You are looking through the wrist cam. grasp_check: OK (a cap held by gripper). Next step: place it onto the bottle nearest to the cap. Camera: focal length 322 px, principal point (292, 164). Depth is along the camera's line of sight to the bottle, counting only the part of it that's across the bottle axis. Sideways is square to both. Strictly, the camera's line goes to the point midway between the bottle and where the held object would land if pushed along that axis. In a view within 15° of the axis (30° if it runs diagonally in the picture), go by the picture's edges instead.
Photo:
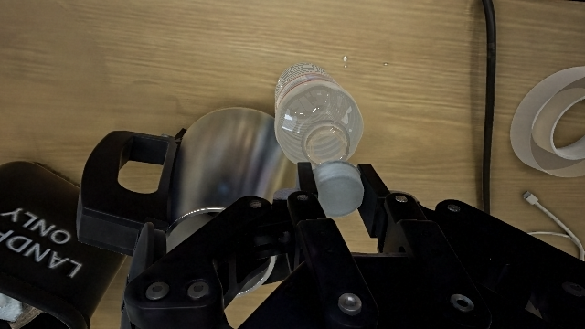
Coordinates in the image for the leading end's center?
(333, 183)
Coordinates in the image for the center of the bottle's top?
(328, 150)
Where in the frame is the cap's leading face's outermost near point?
(324, 161)
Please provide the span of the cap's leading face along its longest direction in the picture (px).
56
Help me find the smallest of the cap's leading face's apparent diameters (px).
45
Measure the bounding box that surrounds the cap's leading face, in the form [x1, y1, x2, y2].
[306, 159, 361, 205]
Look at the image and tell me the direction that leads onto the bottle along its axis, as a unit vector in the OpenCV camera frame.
[-0.05, -0.39, 0.92]
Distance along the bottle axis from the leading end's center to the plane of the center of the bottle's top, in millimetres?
28.4 mm
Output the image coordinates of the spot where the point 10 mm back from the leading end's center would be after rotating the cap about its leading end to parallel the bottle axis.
(337, 192)
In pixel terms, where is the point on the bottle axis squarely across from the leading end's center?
(336, 170)
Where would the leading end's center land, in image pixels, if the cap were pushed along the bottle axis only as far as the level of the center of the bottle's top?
(326, 162)
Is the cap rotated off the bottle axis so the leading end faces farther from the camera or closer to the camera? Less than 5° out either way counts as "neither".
closer
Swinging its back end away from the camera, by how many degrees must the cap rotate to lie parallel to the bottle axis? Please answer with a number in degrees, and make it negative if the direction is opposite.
-8
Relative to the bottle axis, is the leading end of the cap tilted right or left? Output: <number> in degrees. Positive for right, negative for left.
4
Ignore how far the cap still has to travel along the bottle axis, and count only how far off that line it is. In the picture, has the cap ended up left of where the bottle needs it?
Yes
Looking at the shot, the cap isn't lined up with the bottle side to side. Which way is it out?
Left
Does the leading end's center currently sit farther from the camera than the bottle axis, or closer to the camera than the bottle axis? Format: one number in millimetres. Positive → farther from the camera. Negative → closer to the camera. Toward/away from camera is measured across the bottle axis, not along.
6.5
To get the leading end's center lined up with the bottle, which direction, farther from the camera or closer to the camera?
closer
